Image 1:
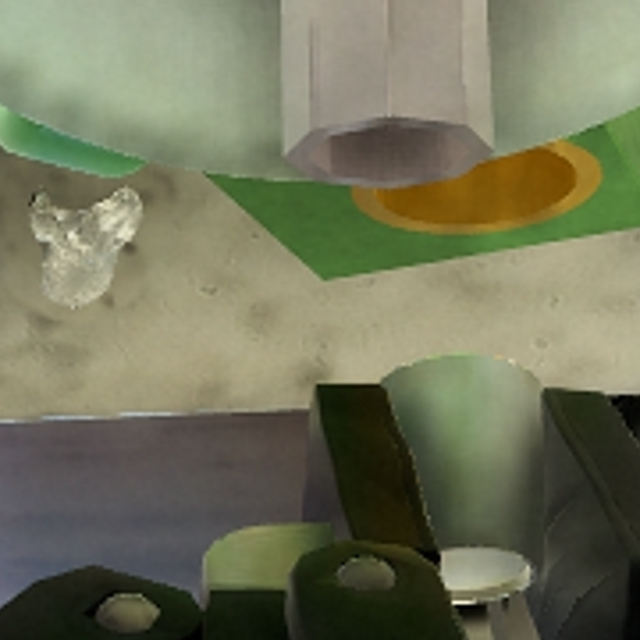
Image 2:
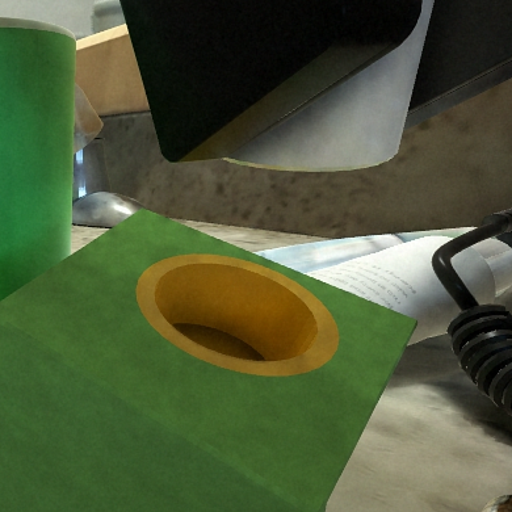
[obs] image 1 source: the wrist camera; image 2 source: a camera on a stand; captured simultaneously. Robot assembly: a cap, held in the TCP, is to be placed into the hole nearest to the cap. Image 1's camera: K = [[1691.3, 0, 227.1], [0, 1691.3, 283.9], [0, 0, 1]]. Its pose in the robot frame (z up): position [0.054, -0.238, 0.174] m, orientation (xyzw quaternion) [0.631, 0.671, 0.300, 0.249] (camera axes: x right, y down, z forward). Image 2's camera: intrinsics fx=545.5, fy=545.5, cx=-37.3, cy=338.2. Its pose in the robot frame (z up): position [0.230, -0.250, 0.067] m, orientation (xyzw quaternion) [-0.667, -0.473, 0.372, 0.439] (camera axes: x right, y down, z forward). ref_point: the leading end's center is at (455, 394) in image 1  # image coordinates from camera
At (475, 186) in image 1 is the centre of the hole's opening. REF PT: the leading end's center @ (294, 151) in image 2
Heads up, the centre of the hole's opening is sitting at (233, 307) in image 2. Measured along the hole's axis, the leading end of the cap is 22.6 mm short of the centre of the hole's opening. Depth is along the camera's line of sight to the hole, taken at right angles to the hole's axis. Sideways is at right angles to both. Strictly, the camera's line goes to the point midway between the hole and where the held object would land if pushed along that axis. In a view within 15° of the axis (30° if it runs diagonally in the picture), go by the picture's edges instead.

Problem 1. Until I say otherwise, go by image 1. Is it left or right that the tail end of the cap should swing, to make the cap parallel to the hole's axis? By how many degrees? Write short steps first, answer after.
Leading end at (455, 394)
10 mm back along its center line: (461, 483)
If it were straight, that would be at (461, 491)
The difference has a component of 1.1 px right
At about 10.26 px/mm, that's 1.1 / 10.26 = 0.1 mm
Its tail end leans asin(0.1 / 10) = 1° that way, so its leading end points left
=> 1° left
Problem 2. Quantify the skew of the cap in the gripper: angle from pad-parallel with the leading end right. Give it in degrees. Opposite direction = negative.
1
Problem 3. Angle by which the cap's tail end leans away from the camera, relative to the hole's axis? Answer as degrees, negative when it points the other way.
-12
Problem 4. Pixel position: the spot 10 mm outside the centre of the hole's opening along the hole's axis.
(481, 274)
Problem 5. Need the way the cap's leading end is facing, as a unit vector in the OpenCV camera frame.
[0.01, -0.84, 0.55]
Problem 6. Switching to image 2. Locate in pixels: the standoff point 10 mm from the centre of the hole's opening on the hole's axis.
(262, 243)
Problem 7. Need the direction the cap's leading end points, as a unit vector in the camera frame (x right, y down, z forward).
[0.06, 0.85, 0.52]
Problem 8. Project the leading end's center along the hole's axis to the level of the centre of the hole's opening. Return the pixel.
(219, 316)
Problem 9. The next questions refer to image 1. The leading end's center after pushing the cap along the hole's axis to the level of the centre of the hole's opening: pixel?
(443, 190)
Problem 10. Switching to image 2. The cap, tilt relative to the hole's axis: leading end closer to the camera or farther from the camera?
Closer
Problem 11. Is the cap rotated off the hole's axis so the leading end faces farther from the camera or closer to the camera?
Closer
